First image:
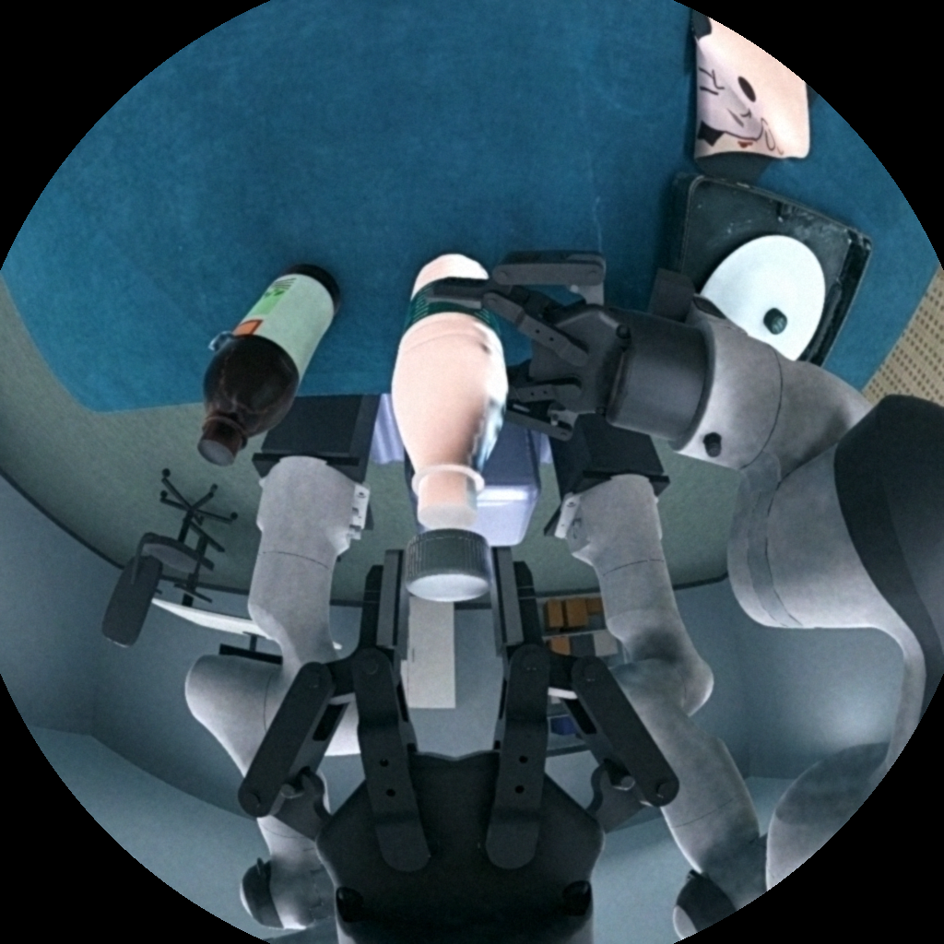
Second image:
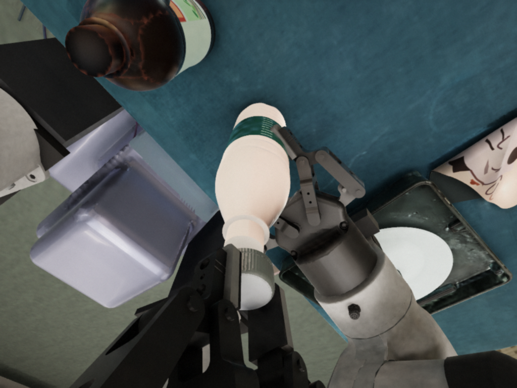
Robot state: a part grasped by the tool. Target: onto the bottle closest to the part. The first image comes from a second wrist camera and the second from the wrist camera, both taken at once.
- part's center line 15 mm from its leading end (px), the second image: (243, 289)
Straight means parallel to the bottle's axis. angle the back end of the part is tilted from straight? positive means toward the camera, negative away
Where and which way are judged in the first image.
+3°
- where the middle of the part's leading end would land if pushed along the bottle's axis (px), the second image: (247, 249)
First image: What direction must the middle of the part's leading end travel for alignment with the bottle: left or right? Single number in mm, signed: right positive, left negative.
-0.4
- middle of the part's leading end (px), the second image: (245, 267)
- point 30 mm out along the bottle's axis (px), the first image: (447, 587)
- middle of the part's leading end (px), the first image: (448, 547)
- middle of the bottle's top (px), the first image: (447, 518)
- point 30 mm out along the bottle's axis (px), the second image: (237, 291)
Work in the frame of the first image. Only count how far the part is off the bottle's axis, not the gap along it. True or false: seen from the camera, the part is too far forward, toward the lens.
True
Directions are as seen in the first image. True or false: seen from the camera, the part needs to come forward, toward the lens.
False
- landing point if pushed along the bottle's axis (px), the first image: (448, 514)
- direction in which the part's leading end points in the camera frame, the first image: [-0.05, -0.78, 0.62]
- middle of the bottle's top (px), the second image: (243, 250)
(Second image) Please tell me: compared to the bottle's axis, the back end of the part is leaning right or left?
right
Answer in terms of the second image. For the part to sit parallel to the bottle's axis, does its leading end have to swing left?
no
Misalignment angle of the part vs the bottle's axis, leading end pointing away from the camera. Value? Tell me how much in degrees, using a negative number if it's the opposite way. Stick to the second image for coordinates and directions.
1
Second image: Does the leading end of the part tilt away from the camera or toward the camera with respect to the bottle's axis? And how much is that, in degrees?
away, 1°
